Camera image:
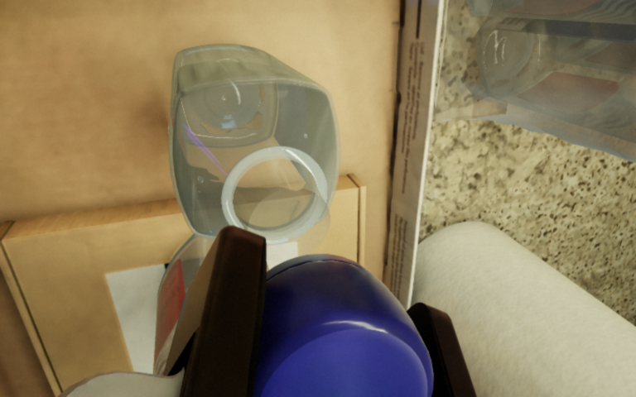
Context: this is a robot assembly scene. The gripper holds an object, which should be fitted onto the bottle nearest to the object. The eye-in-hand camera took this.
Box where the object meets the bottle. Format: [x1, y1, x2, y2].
[190, 97, 490, 397]
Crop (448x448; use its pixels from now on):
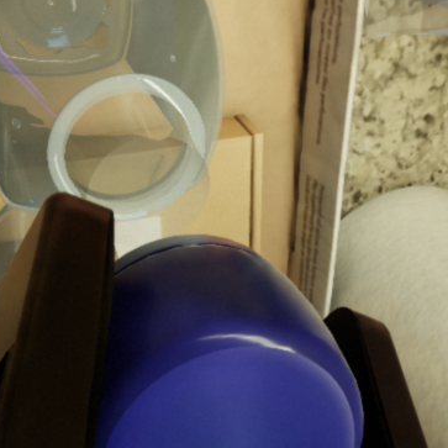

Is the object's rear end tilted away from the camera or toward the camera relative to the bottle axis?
toward

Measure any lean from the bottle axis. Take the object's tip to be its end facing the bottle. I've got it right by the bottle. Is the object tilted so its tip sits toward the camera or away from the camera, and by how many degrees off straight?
Tip away from the camera, 11.7°

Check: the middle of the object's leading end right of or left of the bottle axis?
left

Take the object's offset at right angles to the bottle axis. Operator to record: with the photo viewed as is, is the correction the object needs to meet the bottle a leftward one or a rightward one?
Rightward
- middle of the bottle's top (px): (150, 194)
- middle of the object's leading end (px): (182, 340)
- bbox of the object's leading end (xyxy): [64, 231, 292, 440]
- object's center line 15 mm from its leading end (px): (213, 416)
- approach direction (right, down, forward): [-0.30, -0.42, 0.86]
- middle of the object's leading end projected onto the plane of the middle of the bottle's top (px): (125, 202)
